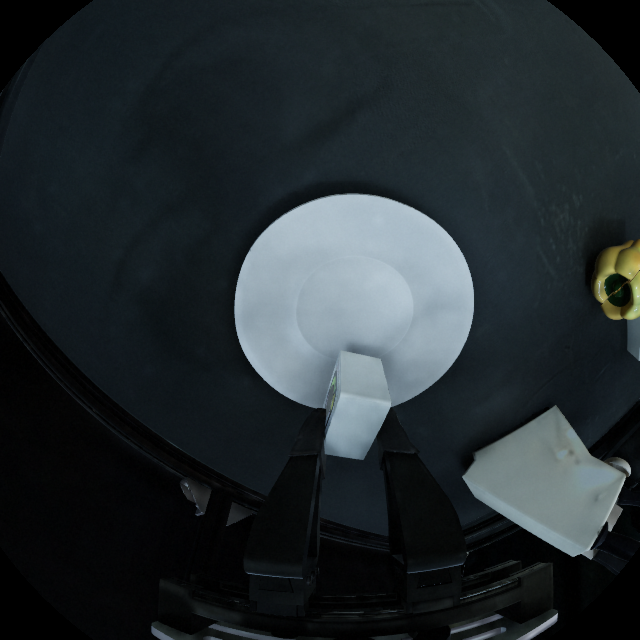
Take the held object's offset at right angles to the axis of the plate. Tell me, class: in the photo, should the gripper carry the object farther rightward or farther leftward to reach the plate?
It should carry it farther rightward.
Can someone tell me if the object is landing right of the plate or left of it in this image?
It's landing left of it.
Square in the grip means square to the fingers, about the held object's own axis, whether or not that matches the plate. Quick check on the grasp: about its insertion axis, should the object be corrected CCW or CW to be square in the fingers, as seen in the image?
CCW
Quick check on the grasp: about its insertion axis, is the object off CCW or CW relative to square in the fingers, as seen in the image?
CW
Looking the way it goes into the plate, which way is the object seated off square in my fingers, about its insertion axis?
Clockwise
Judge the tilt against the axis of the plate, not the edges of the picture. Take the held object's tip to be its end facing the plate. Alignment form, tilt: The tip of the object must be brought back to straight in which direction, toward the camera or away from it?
The tip must be brought back 6° toward the camera.
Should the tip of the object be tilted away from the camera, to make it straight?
No
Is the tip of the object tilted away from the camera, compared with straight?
Yes
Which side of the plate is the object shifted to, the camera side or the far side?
The far side, 32.4 mm.
